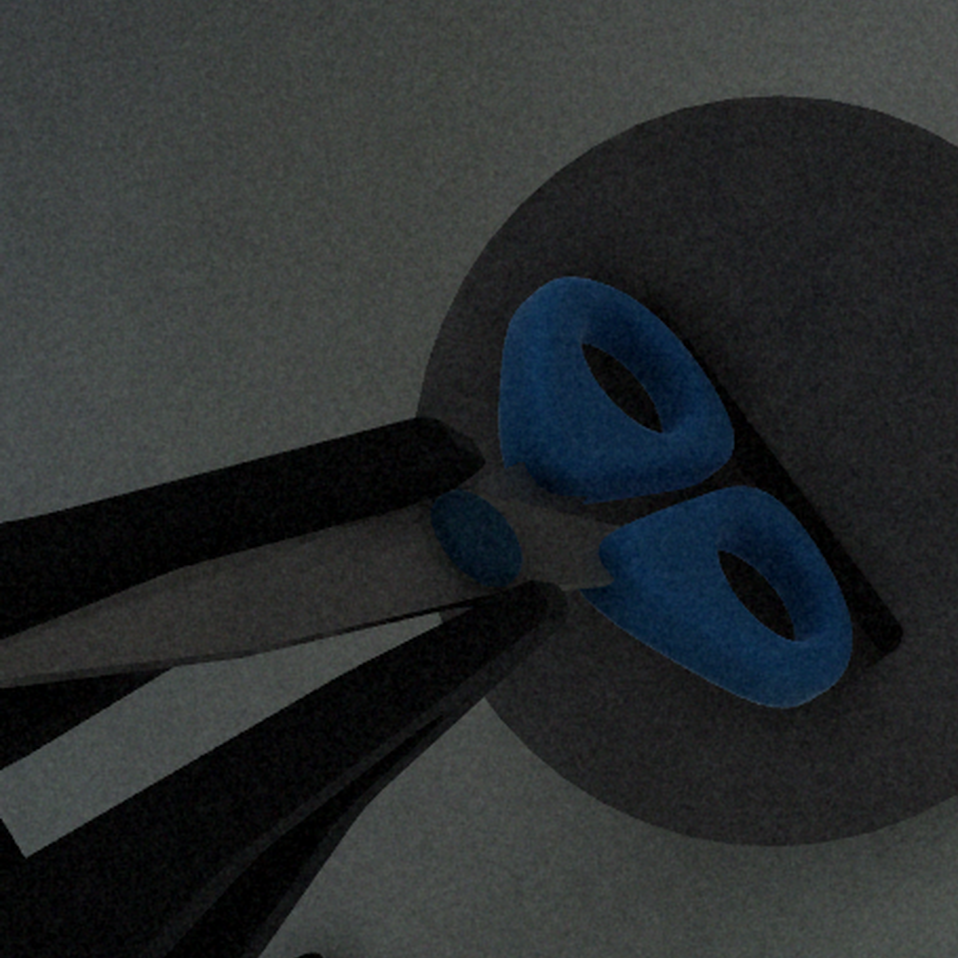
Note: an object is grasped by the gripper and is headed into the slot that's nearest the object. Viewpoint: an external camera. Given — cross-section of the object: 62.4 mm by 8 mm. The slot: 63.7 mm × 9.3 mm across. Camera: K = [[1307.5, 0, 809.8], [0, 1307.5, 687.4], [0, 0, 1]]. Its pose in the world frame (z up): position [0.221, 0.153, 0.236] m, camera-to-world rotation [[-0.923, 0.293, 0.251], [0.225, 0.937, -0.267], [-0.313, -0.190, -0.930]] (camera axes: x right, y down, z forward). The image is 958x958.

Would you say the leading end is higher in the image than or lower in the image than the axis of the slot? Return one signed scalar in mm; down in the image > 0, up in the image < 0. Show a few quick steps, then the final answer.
Leading end at (748, 478), slot at (754, 482)
Gap along the axis ≈ 3.1 mm
Pushed straight in, it lands at (753, 479)
Its miss has a component of 2.6 px up in the image
Scale that way ≈ 6.91 px/mm
Offset = 2.6 / 6.91 = 0.4 mm
Answer: -0.4
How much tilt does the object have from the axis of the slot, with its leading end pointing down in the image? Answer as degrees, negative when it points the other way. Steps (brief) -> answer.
Leading end at (748, 478)
50 mm back along its center line: (582, 519)
If it were straight, that would be at (641, 454)
The difference has a component of 63.7 px down in the image
At about 9.37 px/mm, that's 63.7 / 9.37 = 6.8 mm
Its rear end leans asin(6.8 / 50) = 8° that way, so its leading end points up in the image
Answer: -8
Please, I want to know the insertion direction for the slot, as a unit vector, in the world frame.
[0.05, -0.32, -0.95]
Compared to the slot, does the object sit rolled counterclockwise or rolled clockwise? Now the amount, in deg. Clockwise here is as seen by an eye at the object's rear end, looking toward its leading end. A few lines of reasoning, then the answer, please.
Across its leading end, its midline runs from (668, 354) to (827, 602)
Matched to the slot, that would run from (660, 361) to (836, 595)
So it's rolled about 4° clockwise
Answer: Clockwise, 4°
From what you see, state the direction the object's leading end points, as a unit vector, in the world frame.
[-0.13, -0.39, -0.91]
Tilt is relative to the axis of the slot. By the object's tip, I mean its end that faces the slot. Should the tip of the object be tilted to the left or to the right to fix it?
The tip should be tilted to the left.
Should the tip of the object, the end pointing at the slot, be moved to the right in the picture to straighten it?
No
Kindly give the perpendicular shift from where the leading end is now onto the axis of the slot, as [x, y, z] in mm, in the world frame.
[-0.2, 0.4, -0.2]
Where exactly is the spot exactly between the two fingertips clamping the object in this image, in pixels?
(511, 516)
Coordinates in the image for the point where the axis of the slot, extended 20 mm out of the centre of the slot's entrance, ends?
(721, 474)
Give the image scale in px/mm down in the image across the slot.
6.9
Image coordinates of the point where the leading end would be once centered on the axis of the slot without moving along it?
(750, 481)
